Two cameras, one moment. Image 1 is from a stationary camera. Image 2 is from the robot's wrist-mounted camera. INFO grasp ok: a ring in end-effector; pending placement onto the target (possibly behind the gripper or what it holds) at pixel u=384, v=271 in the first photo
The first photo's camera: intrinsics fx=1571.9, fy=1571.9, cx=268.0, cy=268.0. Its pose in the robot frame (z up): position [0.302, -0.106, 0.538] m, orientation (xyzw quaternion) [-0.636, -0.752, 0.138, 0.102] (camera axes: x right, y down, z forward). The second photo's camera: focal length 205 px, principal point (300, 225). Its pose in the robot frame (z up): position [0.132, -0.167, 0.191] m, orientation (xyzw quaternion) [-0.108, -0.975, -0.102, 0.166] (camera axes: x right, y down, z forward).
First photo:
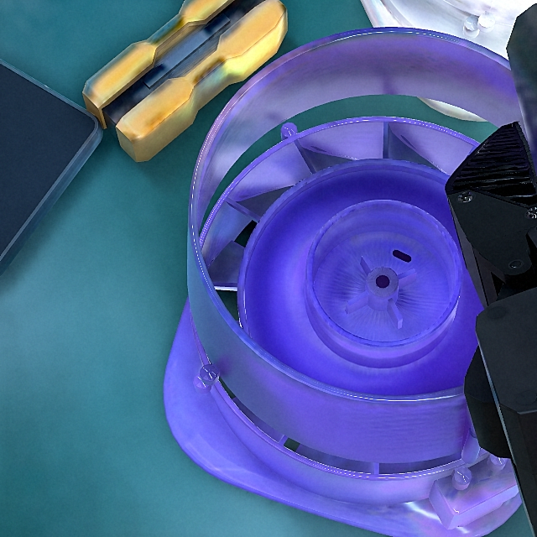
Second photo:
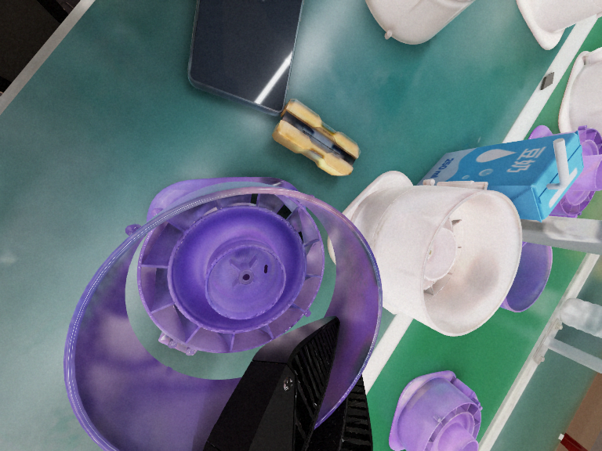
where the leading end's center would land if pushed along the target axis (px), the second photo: (248, 284)
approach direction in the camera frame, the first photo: [0.02, 0.34, 0.94]
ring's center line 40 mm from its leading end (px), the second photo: (261, 324)
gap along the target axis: 3.3 mm
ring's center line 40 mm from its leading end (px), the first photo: (392, 217)
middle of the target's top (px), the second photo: (247, 283)
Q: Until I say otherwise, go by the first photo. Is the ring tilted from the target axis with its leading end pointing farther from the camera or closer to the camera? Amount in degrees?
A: closer, 1.4°
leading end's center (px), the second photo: (249, 286)
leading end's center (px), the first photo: (387, 267)
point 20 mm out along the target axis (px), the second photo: (251, 298)
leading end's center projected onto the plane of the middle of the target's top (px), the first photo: (386, 271)
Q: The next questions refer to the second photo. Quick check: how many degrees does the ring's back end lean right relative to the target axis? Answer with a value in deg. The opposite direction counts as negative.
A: 1.4
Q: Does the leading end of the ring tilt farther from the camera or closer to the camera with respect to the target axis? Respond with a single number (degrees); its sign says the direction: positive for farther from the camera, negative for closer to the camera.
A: 0.8
